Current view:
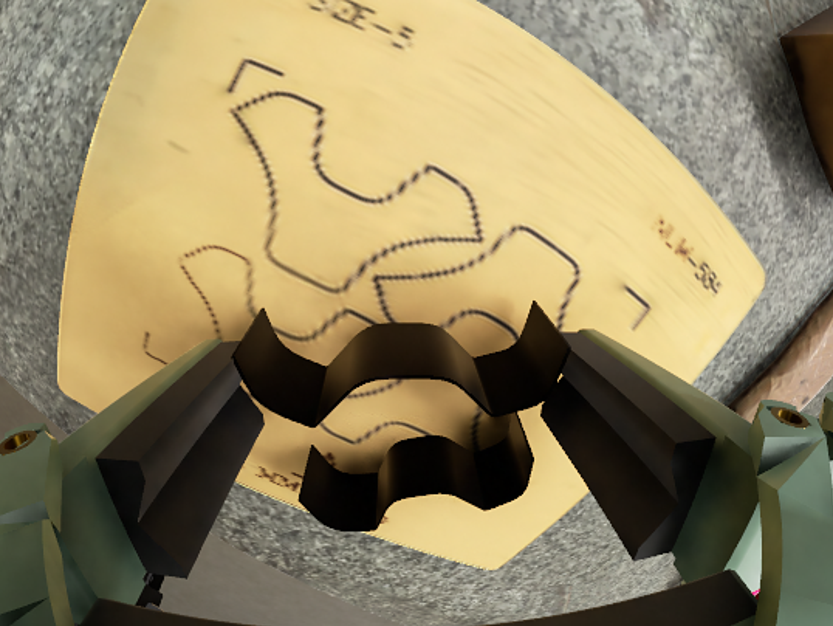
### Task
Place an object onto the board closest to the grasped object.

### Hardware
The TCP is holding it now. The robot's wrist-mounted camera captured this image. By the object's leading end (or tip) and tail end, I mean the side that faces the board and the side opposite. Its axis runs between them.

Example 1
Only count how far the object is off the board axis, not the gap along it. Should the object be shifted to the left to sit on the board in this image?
Yes
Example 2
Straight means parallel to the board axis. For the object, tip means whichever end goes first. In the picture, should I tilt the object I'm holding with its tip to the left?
No
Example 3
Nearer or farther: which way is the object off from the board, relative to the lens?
Nearer
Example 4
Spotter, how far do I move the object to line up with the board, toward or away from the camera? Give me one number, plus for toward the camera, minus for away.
-1.1 mm
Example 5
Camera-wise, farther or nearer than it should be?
Nearer
